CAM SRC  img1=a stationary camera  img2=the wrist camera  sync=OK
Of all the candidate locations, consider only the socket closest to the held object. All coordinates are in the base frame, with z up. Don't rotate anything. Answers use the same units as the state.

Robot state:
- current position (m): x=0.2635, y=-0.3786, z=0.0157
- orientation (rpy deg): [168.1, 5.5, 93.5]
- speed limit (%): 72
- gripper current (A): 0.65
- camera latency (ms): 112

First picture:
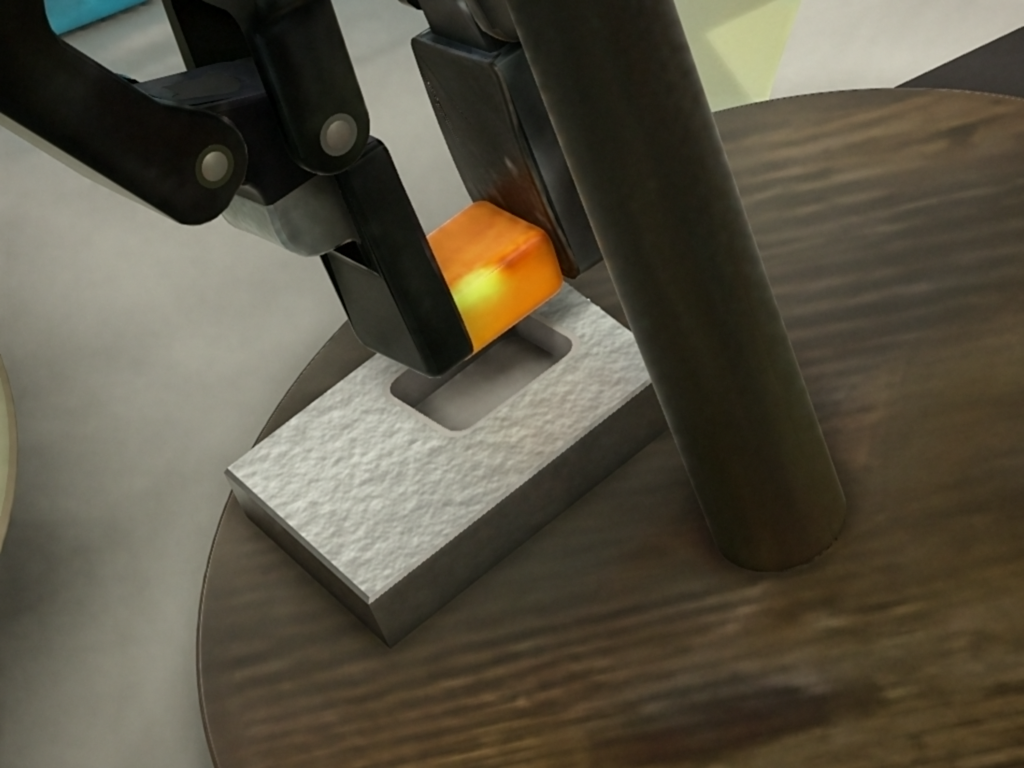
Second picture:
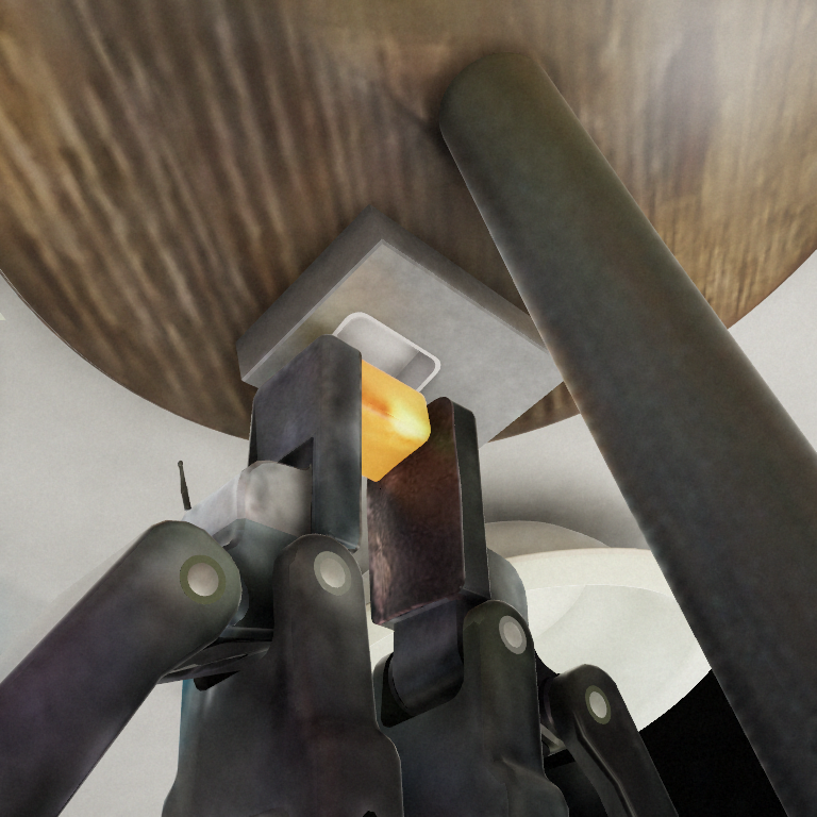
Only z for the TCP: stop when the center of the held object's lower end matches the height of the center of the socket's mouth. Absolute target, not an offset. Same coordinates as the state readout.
x=0.2635, y=-0.3786, z=0.0083
